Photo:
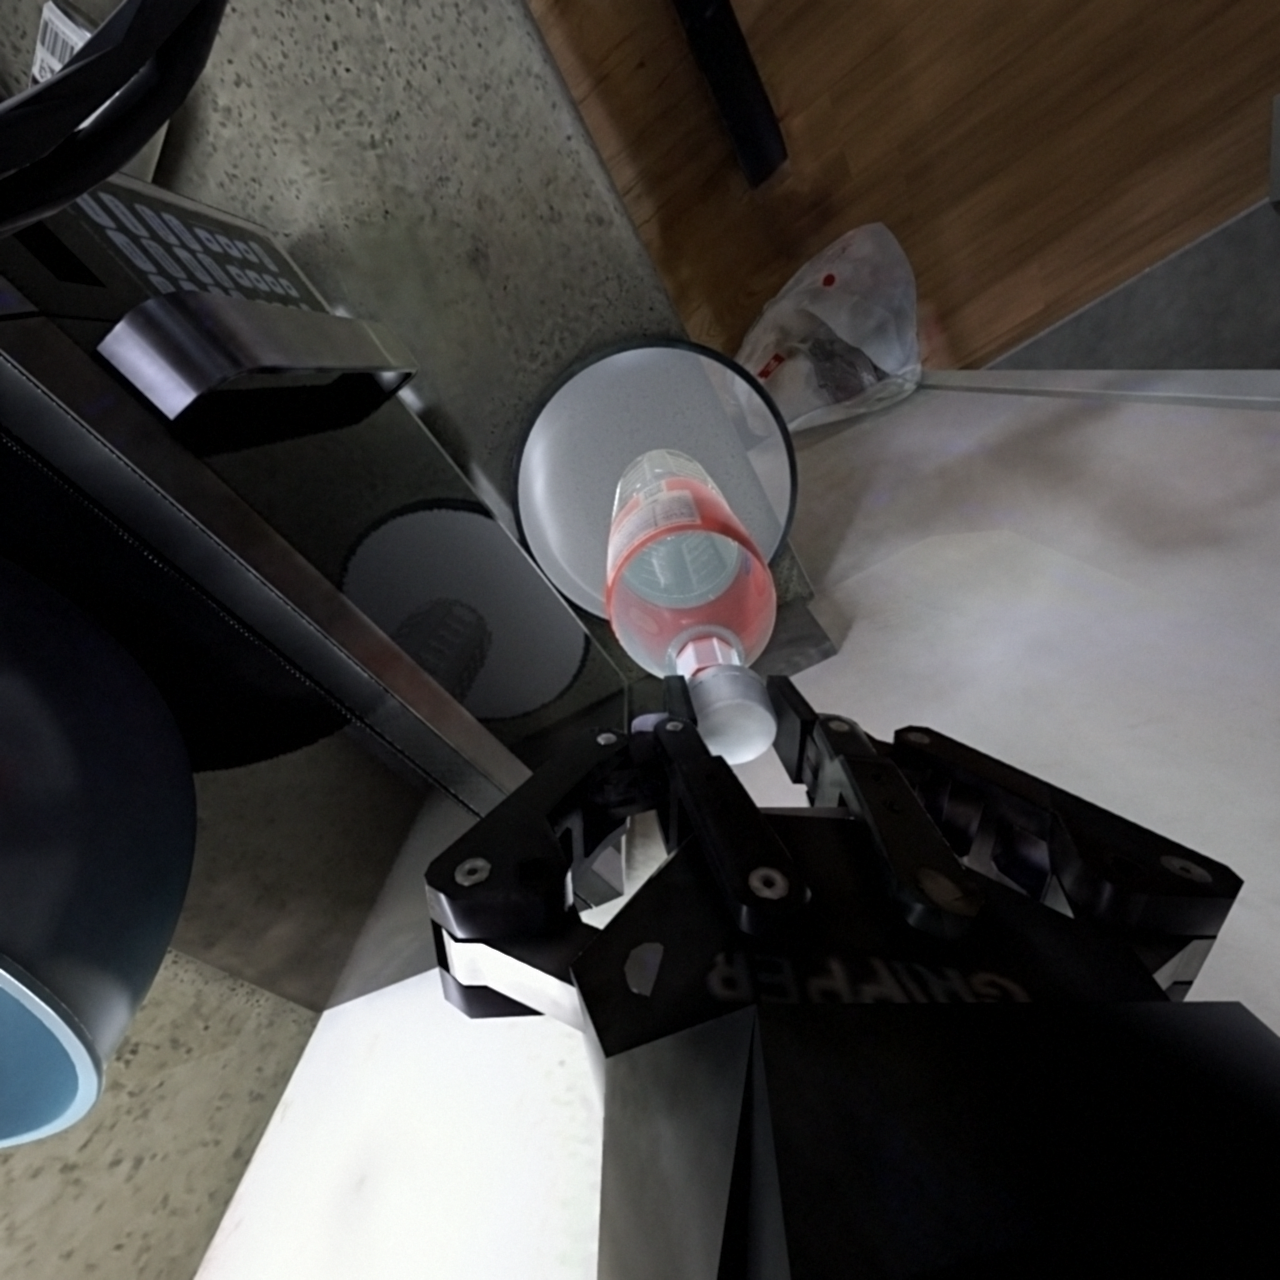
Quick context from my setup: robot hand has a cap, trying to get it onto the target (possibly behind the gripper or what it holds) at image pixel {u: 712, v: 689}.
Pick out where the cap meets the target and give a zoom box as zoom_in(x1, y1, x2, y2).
zoom_in(630, 630, 800, 800)
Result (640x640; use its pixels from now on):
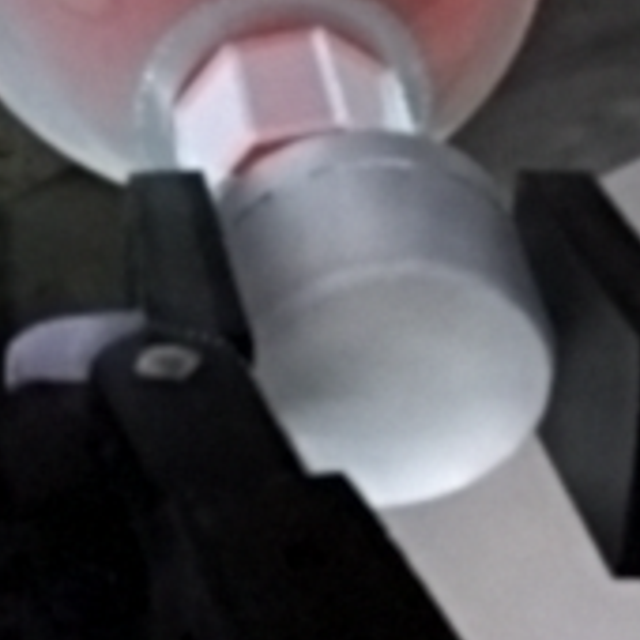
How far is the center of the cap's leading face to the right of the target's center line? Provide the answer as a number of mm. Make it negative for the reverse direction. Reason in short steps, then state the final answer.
Leading end at (352, 253), target at (309, 222)
Gap along the axis ≈ 3.5 mm
Pushed straight on, it lands at (346, 231)
Its miss has a component of 33.4 px to the right
Scale that way ≈ 10.02 px/mm
Offset = 33.4 / 10.02 = 3.3 mm
Answer: 3.3
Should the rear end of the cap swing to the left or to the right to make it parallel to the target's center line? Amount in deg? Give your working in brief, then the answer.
Leading end at (352, 253)
20 mm back along its center line: (391, 398)
If it were straight, that would be at (389, 391)
The difference has a component of 0.5 px to the right
At about 11.32 px/mm, that's 0.5 / 11.32 = 0.0 mm
Its rear end leans asin(0.0 / 20) = 0° that way
Answer: 0 degrees
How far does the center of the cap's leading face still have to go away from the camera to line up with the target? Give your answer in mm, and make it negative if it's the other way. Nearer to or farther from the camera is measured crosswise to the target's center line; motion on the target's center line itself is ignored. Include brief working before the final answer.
Leading end at (352, 253), target at (309, 222)
Gap along the axis ≈ 3.5 mm
Pushed straight on, it lands at (346, 231)
Its miss has a component of 17.6 px further from the camera
Scale that way ≈ 7.91 px/mm
Offset = 17.6 / 7.91 = 2.2 mm
Answer: -2.2
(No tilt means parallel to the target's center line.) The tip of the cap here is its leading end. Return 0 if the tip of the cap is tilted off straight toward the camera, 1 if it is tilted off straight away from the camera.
0
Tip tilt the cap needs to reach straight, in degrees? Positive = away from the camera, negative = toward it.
+3°
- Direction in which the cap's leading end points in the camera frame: [-0.02, -0.54, 0.84]
